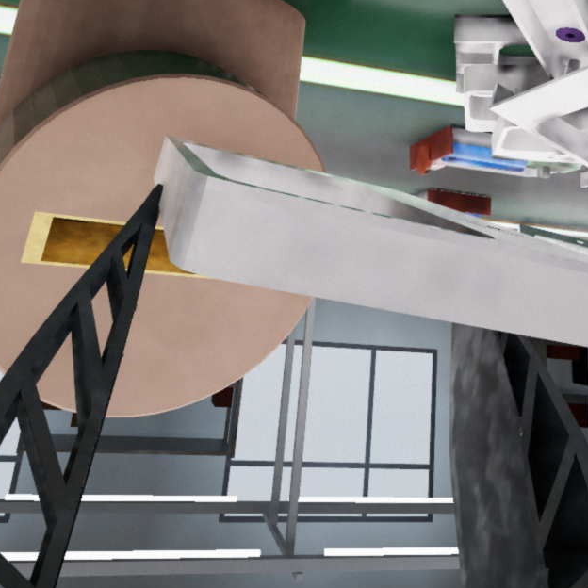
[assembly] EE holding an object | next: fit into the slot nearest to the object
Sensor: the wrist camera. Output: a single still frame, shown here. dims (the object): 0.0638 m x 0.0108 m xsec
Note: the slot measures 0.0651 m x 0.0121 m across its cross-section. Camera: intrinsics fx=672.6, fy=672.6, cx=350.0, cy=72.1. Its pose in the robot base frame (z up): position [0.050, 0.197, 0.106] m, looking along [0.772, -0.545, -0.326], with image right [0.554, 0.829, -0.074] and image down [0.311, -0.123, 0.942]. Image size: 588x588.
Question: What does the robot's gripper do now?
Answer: Swing the object's rear end 8° right and 14° toward the bottom of the picture, pivoting on its leading end. Move the object 25.4 mm left and 23.6 mm toward the bottom of the picture. Then guide it straight in.
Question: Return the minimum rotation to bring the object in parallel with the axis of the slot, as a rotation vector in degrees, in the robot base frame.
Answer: [8, 9, -11]
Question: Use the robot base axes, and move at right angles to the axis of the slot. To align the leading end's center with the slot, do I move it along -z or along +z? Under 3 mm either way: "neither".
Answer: +z
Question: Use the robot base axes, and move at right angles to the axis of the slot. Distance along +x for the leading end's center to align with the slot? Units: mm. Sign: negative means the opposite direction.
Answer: -9.3
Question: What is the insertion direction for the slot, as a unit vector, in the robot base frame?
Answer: [0.37, -0.82, -0.43]
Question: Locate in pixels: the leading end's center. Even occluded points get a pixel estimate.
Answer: (282, 184)
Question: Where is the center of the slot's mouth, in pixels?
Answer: (170, 251)
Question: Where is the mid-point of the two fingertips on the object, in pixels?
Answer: (334, 200)
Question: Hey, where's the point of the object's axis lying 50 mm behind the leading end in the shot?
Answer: (336, 215)
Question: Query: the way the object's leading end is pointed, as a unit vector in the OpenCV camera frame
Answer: [-0.30, 0.04, 0.95]
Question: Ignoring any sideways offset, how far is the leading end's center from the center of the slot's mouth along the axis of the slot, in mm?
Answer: 22.9 mm
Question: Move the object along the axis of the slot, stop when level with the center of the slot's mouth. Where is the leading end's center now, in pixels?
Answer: (254, 157)
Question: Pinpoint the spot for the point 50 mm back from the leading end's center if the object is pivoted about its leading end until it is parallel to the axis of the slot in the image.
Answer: (374, 271)
